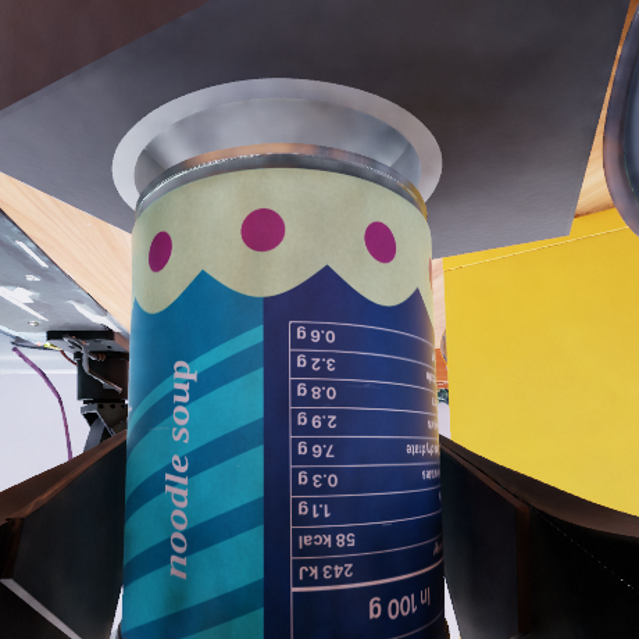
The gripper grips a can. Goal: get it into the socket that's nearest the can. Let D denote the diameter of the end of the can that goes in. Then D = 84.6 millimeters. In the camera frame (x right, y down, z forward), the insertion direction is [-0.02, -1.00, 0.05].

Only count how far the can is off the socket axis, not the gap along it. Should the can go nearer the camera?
No

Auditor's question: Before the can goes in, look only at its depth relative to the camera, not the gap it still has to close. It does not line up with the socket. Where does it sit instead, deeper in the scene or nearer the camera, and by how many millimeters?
Nearer the camera, 6 mm
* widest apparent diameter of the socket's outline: 287 px
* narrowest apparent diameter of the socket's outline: 149 px
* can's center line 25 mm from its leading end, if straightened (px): (283, 316)
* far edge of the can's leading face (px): (282, 284)
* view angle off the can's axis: 64°
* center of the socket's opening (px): (278, 194)
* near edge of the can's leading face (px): (280, 140)
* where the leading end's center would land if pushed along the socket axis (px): (280, 185)
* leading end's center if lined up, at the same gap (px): (279, 241)

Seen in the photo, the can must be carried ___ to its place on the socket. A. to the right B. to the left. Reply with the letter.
B
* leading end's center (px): (281, 233)

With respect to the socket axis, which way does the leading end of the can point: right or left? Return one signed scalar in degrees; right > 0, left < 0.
1

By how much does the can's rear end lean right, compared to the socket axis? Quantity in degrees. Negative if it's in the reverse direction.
-1

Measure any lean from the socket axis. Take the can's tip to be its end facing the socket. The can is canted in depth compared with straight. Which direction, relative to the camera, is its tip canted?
Away from the camera
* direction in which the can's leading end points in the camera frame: [0.00, -0.99, 0.10]
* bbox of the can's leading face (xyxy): [135, 140, 427, 283]
